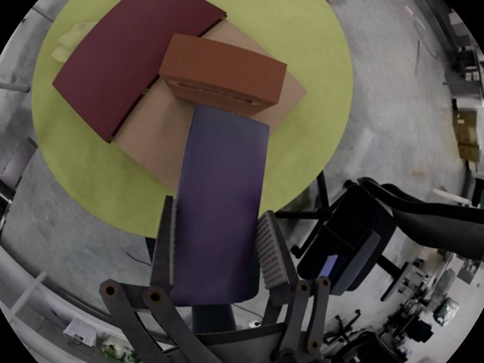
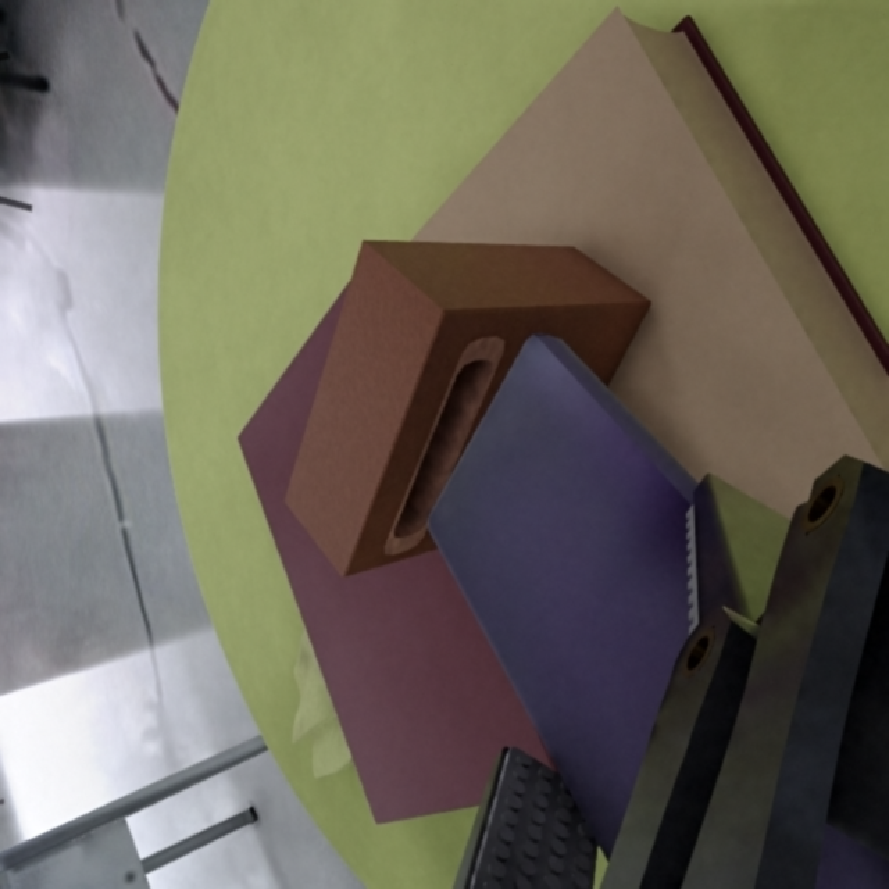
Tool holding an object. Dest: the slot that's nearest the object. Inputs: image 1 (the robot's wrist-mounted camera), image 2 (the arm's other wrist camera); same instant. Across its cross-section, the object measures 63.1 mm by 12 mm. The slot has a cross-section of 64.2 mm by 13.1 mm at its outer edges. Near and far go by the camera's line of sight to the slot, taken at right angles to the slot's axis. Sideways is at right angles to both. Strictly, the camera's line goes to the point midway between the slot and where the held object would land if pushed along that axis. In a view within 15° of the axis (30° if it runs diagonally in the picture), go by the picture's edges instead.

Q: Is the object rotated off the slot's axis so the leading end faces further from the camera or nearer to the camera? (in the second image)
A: Further
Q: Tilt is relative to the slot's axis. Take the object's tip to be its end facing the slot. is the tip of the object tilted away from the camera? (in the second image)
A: yes
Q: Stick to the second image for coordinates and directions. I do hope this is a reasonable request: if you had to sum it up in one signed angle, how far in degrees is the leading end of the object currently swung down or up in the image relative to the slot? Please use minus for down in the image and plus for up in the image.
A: +8°
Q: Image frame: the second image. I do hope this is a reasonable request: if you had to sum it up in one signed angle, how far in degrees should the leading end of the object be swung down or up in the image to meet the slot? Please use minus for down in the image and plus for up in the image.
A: -8°
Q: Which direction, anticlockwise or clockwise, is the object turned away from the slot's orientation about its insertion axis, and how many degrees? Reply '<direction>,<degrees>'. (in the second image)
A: clockwise,9
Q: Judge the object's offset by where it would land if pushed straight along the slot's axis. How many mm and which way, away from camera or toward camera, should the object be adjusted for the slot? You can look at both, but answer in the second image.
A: 15 mm away from the camera.
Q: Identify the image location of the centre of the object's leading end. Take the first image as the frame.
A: (234, 114)
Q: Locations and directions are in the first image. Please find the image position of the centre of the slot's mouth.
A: (214, 92)
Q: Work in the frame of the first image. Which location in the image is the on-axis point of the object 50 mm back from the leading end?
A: (223, 176)
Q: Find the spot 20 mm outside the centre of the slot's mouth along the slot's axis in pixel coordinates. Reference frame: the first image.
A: (208, 115)
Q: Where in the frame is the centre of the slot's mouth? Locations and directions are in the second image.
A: (440, 454)
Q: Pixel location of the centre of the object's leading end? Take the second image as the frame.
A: (488, 432)
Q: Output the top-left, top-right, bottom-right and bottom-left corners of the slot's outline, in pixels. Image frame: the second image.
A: (462, 361), (497, 358), (422, 531), (390, 540)
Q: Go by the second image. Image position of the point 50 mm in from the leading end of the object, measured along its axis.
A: (582, 566)
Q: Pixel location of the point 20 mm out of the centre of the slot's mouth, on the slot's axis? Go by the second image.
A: (484, 499)
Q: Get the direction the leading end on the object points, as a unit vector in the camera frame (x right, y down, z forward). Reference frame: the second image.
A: [-0.37, -0.59, 0.72]
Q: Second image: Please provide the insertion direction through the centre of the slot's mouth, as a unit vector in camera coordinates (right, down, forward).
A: [-0.59, -0.60, 0.53]
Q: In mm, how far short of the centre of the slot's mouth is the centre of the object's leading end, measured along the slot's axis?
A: 15 mm
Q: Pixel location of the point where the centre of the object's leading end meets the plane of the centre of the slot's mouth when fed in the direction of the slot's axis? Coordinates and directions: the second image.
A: (453, 399)
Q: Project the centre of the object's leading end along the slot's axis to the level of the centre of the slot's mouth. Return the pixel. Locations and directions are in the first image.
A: (238, 97)
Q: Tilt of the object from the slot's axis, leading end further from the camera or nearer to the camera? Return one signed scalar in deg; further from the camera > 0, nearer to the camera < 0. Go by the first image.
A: 16
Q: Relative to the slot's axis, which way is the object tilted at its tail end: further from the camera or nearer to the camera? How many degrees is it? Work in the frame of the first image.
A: Nearer, 16 degrees
